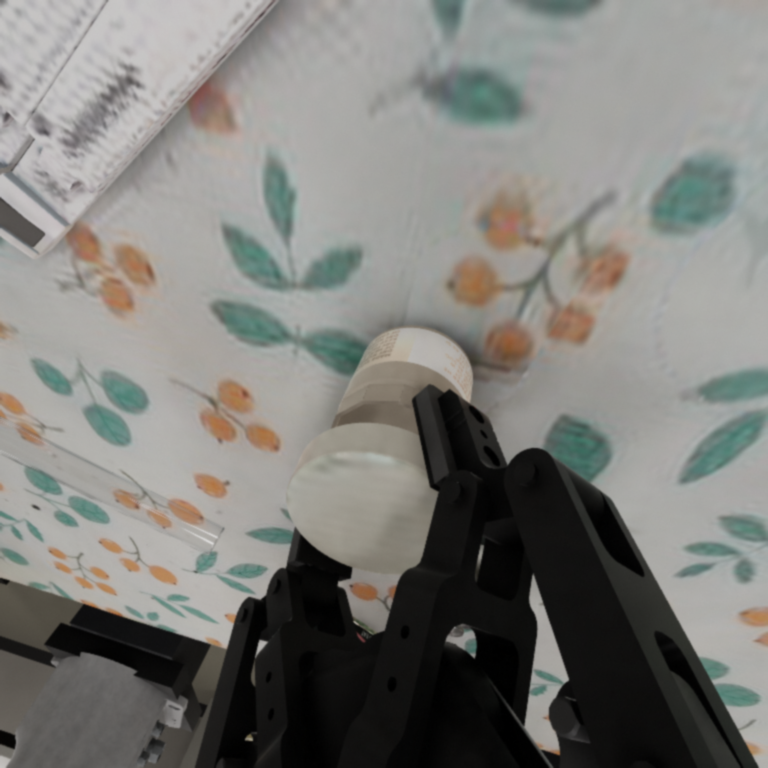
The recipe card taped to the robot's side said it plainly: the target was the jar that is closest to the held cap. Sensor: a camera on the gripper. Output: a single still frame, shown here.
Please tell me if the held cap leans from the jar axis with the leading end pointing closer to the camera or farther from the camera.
farther
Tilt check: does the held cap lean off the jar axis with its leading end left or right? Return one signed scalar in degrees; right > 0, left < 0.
-2
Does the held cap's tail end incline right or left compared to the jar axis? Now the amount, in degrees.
right, 2 deg
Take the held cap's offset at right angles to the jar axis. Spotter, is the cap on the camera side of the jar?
Yes
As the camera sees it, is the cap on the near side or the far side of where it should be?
the near side
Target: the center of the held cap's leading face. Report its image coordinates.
(380, 489)
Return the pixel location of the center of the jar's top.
(392, 452)
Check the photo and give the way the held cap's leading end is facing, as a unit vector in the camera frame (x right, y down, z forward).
[0.19, -0.56, 0.81]
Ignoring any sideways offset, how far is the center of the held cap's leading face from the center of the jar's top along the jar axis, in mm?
18 mm
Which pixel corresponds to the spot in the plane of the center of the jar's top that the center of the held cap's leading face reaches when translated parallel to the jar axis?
(392, 448)
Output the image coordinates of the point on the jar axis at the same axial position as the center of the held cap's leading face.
(380, 493)
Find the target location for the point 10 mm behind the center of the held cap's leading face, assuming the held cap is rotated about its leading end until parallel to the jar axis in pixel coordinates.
(372, 514)
